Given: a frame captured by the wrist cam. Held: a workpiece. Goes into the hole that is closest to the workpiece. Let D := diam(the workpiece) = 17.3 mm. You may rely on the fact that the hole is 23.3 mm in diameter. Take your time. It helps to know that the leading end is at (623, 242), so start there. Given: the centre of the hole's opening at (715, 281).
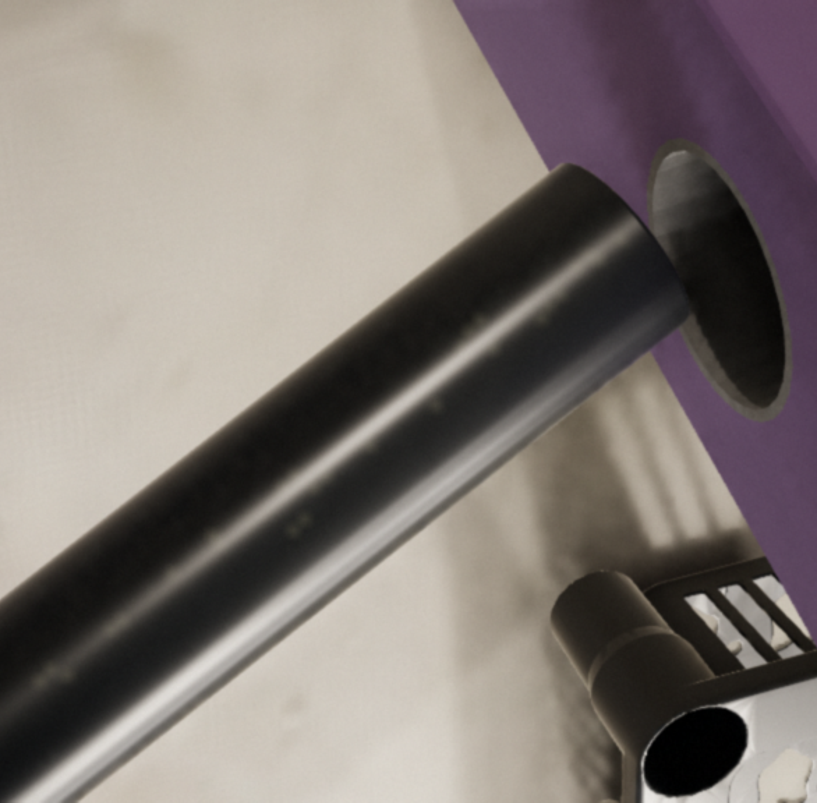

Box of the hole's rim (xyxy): [653, 151, 785, 408]
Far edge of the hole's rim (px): (669, 294)
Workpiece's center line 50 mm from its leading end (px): (163, 603)
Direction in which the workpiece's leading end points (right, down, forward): [0.79, -0.61, 0.07]
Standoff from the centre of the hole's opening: 6 mm
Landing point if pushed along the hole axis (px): (690, 219)

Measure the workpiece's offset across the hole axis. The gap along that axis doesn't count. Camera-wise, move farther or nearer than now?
Nearer

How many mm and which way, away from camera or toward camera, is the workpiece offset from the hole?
1 mm away from the camera.

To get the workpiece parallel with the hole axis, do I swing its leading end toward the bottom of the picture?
Yes

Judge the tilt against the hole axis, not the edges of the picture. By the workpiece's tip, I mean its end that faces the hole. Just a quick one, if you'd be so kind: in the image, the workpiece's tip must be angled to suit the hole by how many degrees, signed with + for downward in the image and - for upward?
+19°

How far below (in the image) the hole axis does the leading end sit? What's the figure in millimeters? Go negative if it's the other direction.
-6

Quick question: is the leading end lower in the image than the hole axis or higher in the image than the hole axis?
Higher

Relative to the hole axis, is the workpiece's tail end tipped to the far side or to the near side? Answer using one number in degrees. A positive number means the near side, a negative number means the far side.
-3
